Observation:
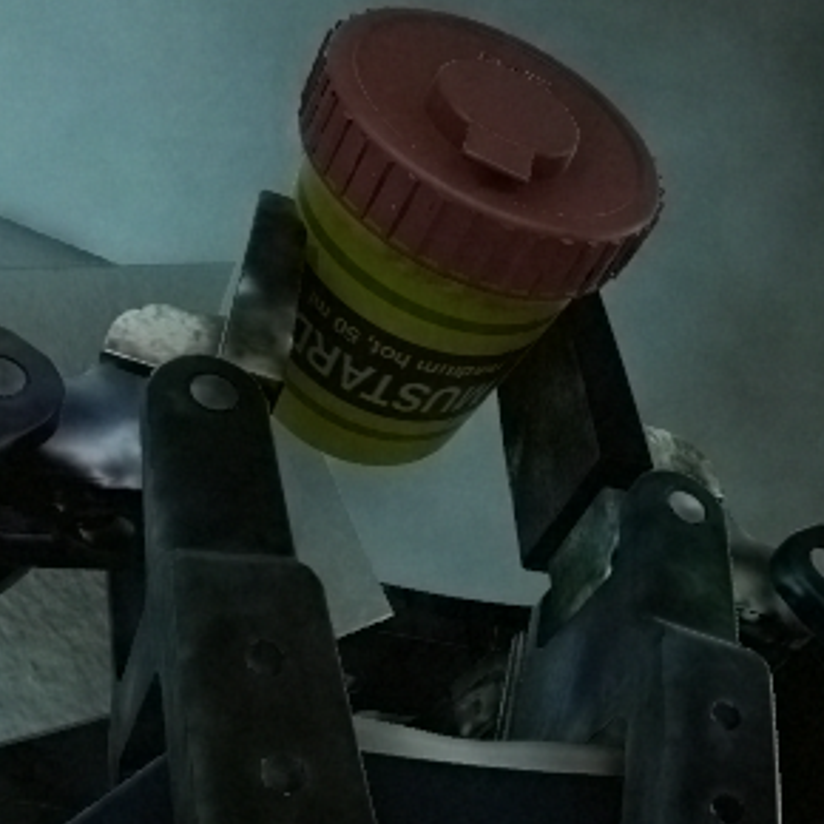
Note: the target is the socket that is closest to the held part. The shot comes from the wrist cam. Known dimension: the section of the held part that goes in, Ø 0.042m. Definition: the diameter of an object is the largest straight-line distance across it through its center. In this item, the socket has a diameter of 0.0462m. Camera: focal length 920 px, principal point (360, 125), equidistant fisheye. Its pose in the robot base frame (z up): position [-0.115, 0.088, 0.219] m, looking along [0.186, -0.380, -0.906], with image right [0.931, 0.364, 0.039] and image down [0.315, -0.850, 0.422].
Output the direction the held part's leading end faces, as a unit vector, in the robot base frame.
[0.01, -0.99, -0.16]
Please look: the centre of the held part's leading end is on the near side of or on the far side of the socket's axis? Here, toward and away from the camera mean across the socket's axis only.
far side
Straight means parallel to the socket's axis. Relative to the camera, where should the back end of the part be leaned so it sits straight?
Away from the camera
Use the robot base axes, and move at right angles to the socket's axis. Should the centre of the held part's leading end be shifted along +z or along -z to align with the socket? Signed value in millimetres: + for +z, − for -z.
+10.7
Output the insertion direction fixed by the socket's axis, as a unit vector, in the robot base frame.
[-0.24, -0.94, -0.25]
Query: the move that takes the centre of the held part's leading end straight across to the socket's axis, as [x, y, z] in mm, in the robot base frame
[-8.3, -0.7, 10.7]
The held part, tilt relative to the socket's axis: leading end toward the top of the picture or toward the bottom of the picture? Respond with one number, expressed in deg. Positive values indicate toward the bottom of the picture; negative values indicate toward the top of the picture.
+15
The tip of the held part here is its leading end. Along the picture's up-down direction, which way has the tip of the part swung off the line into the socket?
Downward
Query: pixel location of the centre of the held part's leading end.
(354, 372)
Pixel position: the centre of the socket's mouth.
(194, 489)
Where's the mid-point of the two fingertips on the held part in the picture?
(407, 293)
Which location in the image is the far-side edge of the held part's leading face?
(414, 322)
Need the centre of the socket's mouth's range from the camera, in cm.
16.9 cm
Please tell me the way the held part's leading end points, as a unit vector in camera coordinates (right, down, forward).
[-0.35, 0.78, 0.52]
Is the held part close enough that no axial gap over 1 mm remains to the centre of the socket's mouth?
no
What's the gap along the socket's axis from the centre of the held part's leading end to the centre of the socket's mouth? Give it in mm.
36.6 mm
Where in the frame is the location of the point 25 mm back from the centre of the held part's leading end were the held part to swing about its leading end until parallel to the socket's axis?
(453, 294)
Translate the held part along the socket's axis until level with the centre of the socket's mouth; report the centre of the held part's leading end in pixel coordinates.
(243, 456)
